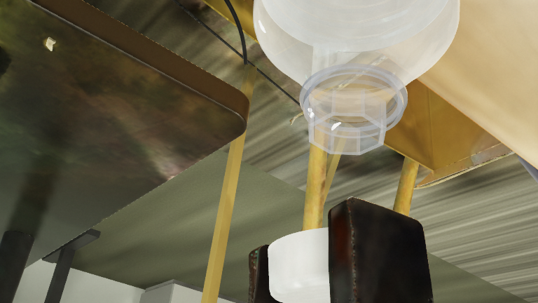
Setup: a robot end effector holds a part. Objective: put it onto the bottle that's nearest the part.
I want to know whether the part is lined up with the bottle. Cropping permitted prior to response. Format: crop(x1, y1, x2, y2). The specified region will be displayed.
crop(230, 40, 480, 290)
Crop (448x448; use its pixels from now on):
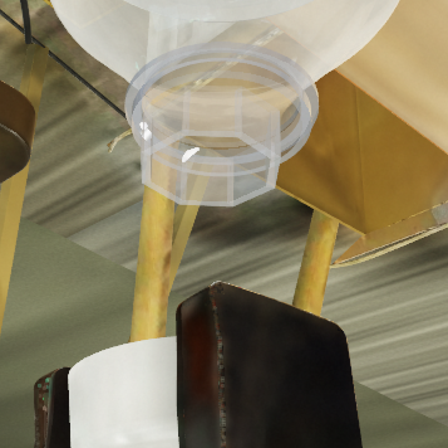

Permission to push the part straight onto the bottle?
No. Swing the part's back end 10 degrees left and 5 degrees to the near side, pivoting on its leading end. Move the part 5 mm right. Then push it straight on.
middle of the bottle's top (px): (209, 170)
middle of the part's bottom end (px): (167, 369)
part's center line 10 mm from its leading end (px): (177, 445)
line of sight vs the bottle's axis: 57 degrees
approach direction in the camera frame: [0.10, -0.85, 0.52]
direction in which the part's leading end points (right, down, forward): [-0.08, -0.88, 0.46]
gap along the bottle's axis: 32 mm
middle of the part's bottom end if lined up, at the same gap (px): (204, 372)
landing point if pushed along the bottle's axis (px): (177, 168)
